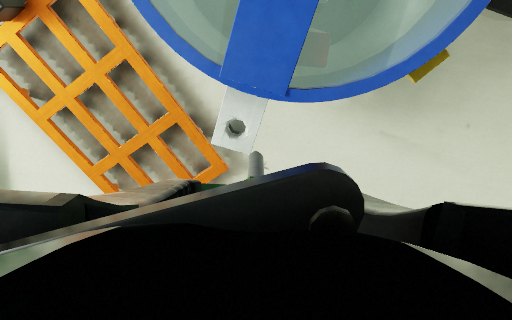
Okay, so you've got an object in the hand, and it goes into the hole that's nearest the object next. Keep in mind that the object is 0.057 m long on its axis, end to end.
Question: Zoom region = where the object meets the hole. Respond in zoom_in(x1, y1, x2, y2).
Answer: zoom_in(210, 90, 310, 190)
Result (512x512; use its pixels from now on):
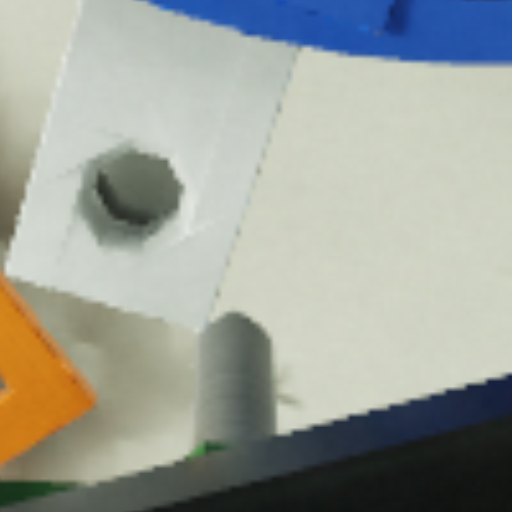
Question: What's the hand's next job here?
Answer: Tilt the object's tail end 5° closer to the camera, pivoting on its leading end. Move the object 8 mm left and 5 mm closer to the camera. Then slide it straight in.
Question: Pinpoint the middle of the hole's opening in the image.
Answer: (138, 198)
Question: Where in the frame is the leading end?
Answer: (234, 321)
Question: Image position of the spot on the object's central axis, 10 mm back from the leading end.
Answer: (234, 384)
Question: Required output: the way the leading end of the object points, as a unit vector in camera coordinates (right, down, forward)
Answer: [0.00, -0.48, 0.88]
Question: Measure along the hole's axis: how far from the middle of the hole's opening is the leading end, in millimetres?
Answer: 13 mm
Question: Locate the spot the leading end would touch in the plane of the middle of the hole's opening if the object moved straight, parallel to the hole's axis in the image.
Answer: (233, 262)
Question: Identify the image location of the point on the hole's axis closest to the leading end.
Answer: (129, 253)
